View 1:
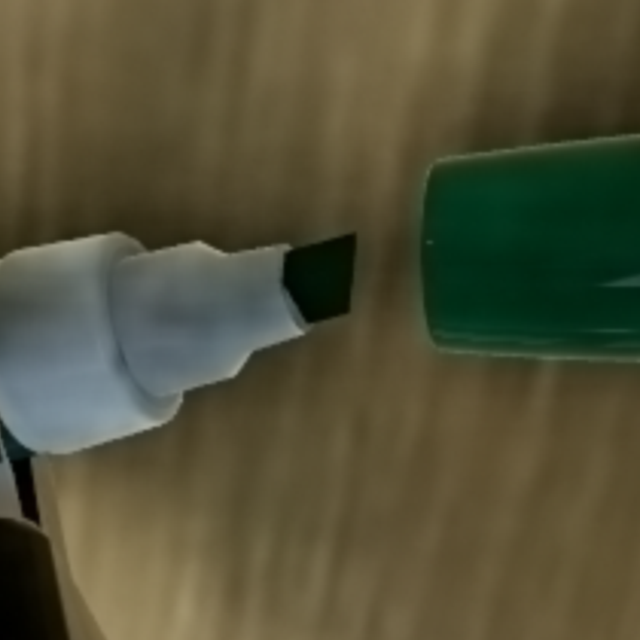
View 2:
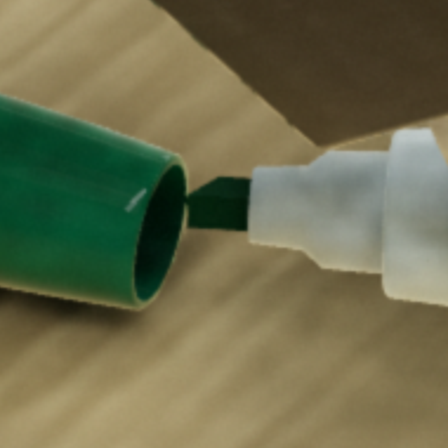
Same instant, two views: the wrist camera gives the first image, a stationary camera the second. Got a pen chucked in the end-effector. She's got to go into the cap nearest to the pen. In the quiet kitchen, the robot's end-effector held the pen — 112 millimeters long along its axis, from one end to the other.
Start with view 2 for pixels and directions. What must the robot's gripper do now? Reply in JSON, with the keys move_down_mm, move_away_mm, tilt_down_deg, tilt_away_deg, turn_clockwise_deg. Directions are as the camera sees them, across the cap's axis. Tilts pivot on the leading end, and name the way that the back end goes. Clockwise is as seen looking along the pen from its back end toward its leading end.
{"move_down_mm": 3.2, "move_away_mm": 7.9, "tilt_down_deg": 11, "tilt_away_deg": -10, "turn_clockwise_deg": 0}
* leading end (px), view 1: (362, 260)
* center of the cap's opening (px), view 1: (435, 255)
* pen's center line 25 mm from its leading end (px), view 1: (74, 334)
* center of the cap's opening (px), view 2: (160, 232)
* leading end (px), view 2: (188, 205)
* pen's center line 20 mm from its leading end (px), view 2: (398, 218)
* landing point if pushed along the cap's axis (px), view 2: (146, 194)
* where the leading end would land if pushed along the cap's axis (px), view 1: (418, 259)
